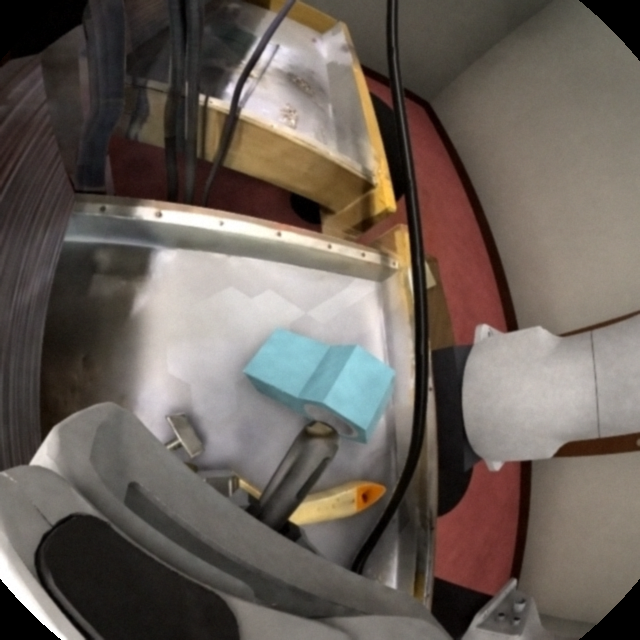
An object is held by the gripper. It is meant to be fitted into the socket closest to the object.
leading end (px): (328, 425)
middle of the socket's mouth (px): (330, 421)
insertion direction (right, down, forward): [0.50, -0.70, 0.52]
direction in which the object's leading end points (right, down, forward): [0.51, -0.69, 0.50]
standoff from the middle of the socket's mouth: 0.0012 m
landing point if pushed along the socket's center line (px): (329, 423)
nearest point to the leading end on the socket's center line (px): (329, 423)

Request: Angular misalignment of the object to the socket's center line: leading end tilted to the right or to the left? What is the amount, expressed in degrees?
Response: right, 1°

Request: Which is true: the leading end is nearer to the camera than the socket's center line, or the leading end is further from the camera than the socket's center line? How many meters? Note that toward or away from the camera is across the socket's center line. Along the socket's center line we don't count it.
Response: Unclear from this view: probably between 0.0000 m and 0.0120 m further. A closer look or another angle would help.
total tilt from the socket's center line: 1°
